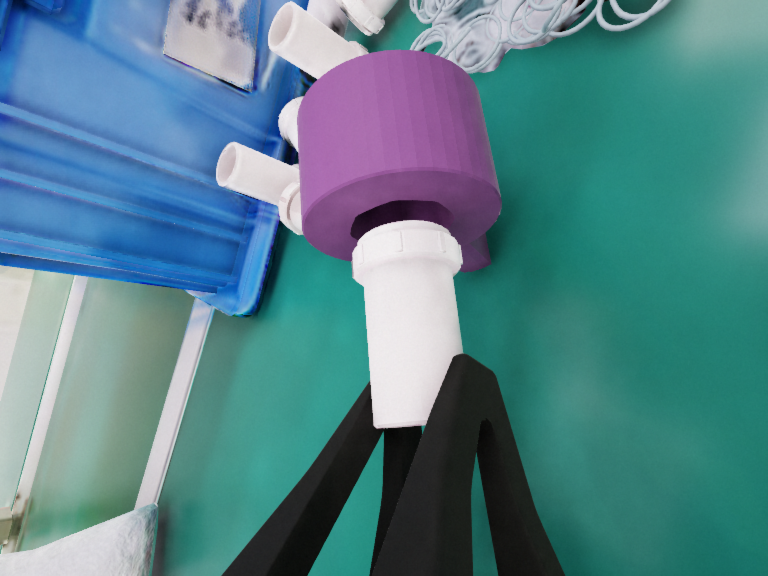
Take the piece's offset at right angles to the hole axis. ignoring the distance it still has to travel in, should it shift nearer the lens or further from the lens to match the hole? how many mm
further from the lens, 5.1 mm
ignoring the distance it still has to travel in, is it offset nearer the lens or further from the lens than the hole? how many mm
nearer the lens, 5.1 mm
